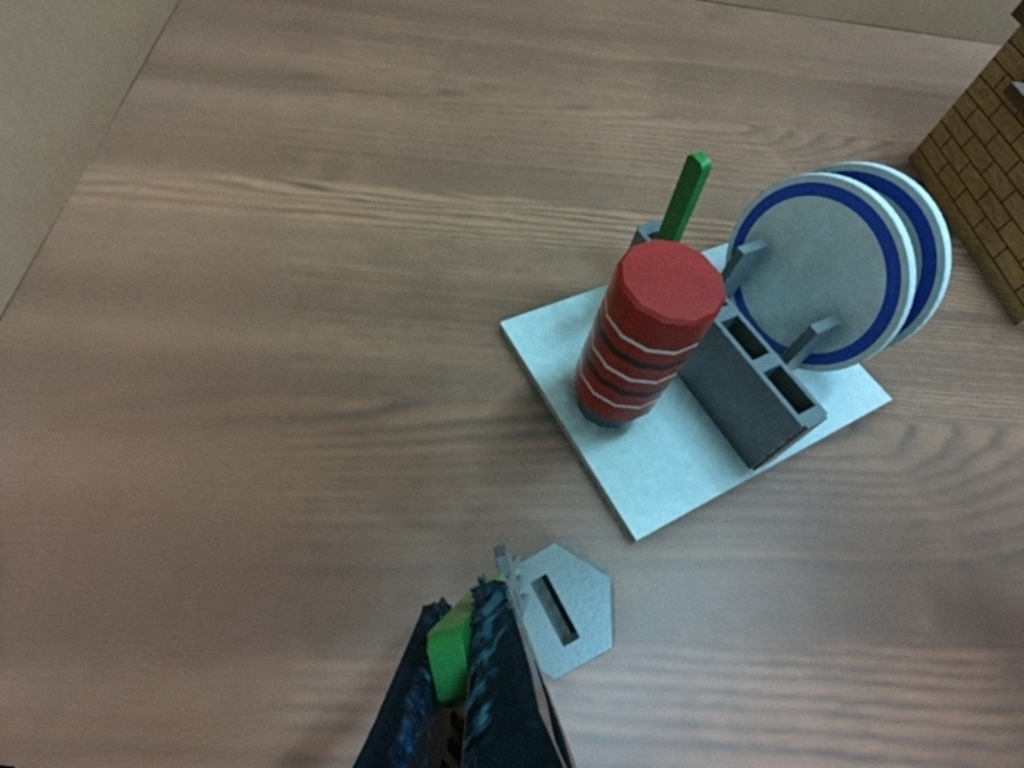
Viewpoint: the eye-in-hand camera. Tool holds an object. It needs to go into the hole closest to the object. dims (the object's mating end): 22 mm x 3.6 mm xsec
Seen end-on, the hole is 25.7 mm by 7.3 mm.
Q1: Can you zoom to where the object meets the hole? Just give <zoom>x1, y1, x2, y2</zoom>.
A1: <zoom>440, 450, 720, 730</zoom>
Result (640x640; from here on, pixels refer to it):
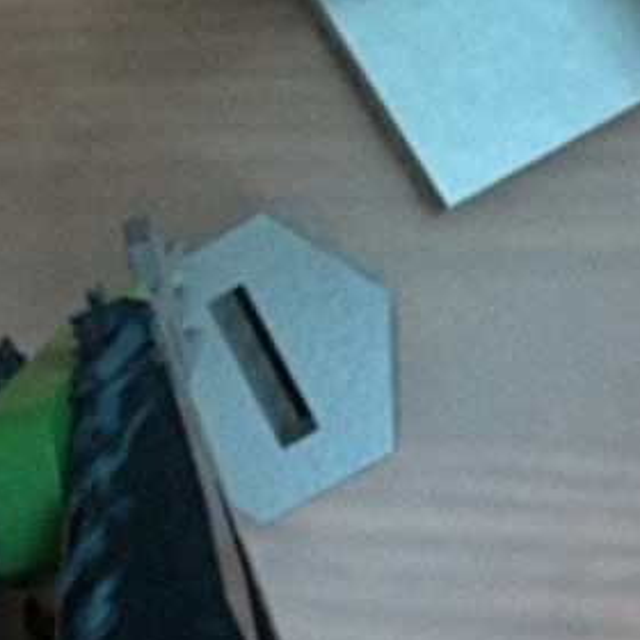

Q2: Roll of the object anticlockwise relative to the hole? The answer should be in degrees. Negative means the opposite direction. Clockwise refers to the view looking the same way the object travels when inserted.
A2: -15

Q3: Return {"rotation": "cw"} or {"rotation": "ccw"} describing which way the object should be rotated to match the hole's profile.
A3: {"rotation": "ccw"}

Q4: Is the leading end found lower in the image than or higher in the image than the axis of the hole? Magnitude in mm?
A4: higher, 15.9 mm

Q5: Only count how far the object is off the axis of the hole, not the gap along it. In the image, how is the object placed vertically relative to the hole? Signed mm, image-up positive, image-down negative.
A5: +15.9 mm

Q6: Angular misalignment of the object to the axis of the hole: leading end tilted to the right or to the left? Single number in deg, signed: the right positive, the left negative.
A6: -6

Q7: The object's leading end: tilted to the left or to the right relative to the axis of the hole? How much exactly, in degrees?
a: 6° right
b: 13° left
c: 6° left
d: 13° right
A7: c

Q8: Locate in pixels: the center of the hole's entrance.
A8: [262, 365]

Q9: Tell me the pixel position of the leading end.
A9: [176, 270]

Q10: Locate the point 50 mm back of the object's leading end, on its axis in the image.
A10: [136, 331]

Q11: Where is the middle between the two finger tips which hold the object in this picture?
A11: [63, 346]

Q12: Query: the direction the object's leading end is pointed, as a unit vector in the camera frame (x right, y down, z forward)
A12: [0.10, 0.18, 0.98]

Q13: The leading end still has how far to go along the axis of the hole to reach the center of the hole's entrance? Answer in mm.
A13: Unclear when looking along the axis: about 14 to 38 mm. A side view would settle it.

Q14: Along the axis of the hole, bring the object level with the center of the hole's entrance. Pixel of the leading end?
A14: [199, 263]

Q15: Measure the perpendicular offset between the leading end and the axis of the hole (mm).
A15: 19.0 mm
